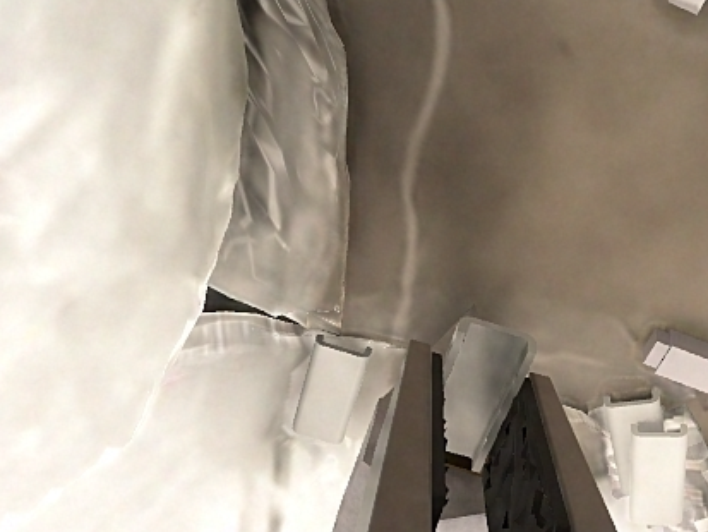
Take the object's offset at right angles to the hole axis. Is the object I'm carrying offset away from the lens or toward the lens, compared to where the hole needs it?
It's offset toward the lens.
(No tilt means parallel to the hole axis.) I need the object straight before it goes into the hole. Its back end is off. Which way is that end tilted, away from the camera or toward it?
Toward the camera.
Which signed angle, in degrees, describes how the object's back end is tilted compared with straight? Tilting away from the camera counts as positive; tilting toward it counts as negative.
-2°
